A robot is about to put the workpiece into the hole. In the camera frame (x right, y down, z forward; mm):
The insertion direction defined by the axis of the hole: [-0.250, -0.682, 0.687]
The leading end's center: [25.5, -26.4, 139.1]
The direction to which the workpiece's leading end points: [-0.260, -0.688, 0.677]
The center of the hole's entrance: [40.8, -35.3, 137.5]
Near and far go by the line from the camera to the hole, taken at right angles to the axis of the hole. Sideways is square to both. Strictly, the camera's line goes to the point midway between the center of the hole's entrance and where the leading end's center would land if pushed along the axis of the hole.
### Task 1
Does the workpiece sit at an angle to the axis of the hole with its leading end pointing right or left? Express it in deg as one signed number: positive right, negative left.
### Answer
0

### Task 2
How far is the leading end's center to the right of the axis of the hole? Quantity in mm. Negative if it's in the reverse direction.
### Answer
-17.2

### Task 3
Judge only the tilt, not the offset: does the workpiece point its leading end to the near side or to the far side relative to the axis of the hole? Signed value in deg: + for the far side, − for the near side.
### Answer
-1
